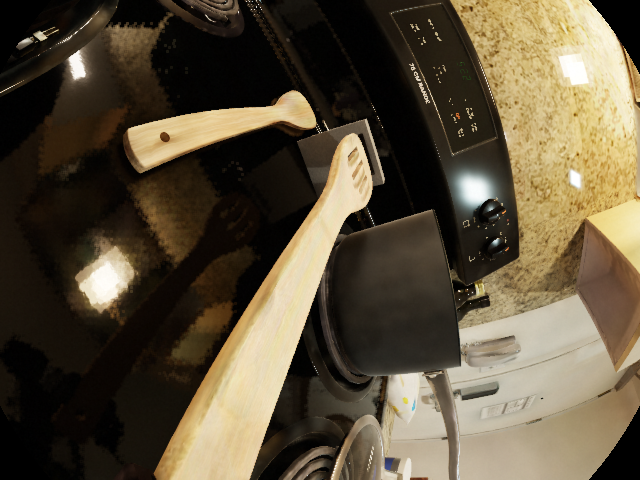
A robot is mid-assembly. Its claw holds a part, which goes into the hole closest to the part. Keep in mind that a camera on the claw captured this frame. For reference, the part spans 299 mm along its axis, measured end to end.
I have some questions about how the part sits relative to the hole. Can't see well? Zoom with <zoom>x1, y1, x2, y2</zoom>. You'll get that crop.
<zoom>280, 100, 410, 230</zoom>
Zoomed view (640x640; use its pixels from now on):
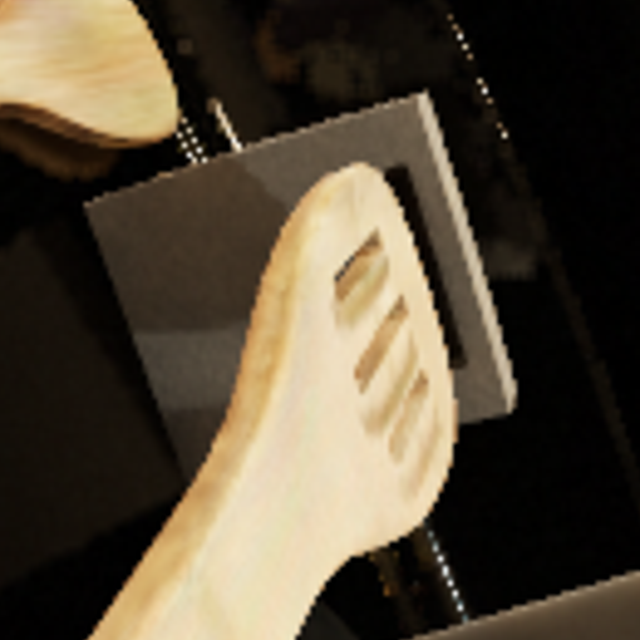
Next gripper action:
Tilt the part's tail end 4 degrees up in the image, pivoting on its leading end. Move the part 2 mm down in the image. Then guide it straight in.
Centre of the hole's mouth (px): [417, 271]
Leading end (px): [411, 277]
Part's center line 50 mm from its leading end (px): [373, 355]
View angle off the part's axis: 17 degrees
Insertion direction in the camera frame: [0.28, -0.49, 0.83]
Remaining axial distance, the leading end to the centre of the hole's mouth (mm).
Can't tell exactly when looking along the axis: about 9 to 37 mm. A look from the side would help.
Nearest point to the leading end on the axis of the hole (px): [406, 288]
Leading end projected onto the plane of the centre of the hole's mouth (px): [422, 261]
